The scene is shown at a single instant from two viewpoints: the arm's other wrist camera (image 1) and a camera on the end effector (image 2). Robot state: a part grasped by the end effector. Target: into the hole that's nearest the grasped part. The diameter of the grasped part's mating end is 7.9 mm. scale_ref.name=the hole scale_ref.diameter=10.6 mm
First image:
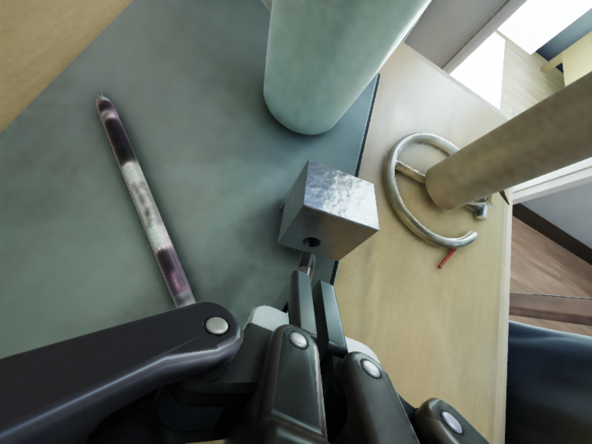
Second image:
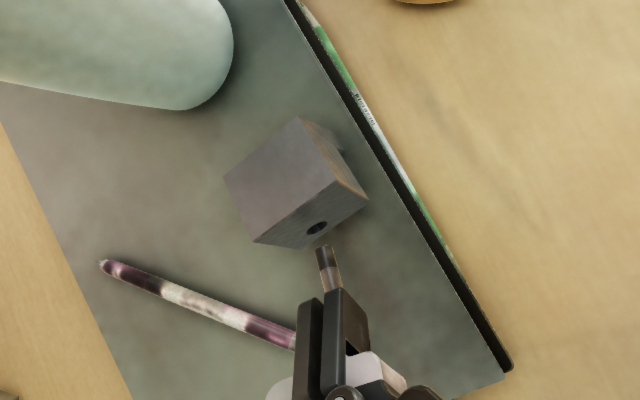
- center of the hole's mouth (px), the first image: (311,242)
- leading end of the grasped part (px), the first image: (308,255)
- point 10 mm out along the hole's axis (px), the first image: (310,258)
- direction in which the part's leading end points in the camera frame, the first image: [0.21, -0.64, 0.74]
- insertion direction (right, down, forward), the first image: [0.11, -0.80, 0.59]
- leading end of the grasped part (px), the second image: (322,247)
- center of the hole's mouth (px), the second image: (316,228)
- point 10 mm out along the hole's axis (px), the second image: (327,247)
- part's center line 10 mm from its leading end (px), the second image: (328,269)
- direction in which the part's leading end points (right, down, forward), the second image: [-0.24, -0.84, 0.48]
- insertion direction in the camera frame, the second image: [-0.46, -0.80, 0.39]
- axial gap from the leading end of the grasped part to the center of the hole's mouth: 0.93 cm
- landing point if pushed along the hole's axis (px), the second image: (313,229)
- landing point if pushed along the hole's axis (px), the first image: (309,240)
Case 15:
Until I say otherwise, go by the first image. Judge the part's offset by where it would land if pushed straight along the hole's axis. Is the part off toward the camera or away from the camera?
toward the camera
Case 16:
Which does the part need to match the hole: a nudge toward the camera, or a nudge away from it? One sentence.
It needs a nudge away from the camera.
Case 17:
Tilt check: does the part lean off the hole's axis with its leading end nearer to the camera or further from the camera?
further
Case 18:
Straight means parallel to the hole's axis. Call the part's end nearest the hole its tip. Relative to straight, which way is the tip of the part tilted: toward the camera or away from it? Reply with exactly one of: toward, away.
away
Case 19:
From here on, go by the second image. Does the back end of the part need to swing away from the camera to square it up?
Yes
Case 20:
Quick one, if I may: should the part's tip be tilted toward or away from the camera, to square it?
Toward
